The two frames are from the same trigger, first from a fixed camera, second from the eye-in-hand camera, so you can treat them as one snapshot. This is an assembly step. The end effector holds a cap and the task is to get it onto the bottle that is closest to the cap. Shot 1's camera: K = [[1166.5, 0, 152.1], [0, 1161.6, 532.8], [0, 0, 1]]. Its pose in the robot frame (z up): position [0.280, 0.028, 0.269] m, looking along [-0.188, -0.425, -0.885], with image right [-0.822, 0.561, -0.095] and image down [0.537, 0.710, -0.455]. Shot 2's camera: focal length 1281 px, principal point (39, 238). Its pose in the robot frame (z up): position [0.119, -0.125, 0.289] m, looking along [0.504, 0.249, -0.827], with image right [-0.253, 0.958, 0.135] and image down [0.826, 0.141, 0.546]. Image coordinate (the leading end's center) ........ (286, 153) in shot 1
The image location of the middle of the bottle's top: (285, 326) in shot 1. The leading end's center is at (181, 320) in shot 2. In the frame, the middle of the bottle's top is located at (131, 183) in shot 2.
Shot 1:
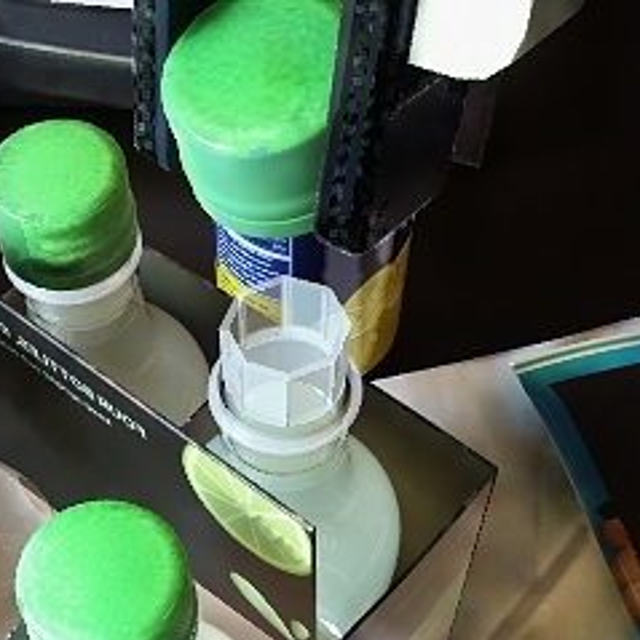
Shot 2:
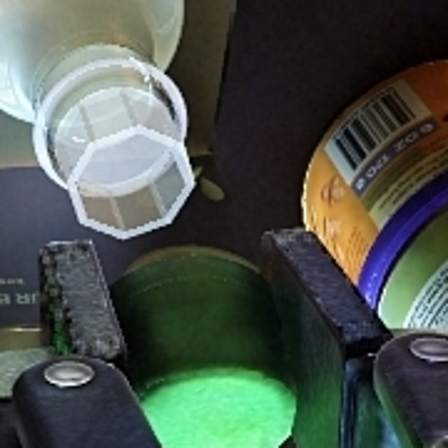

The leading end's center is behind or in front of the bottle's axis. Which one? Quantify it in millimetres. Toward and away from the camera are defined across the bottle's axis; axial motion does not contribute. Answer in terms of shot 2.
0.4 mm in front
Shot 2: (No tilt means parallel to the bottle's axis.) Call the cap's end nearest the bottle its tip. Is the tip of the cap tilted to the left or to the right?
The tip is tilted to the right.
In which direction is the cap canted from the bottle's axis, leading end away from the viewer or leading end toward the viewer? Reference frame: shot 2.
Toward
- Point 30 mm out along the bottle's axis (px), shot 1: (286, 191)
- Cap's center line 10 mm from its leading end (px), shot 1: (272, 104)
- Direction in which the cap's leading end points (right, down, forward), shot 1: [0.28, 0.31, 0.91]
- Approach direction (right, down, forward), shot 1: [0.10, 0.46, 0.89]
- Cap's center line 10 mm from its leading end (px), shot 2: (193, 380)
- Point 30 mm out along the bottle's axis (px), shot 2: (173, 294)
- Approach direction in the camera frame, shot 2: [-0.13, -0.55, 0.83]
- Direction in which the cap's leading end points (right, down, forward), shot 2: [-0.08, -0.72, 0.69]
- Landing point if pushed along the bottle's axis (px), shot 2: (128, 182)
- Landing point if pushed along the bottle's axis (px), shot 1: (284, 323)
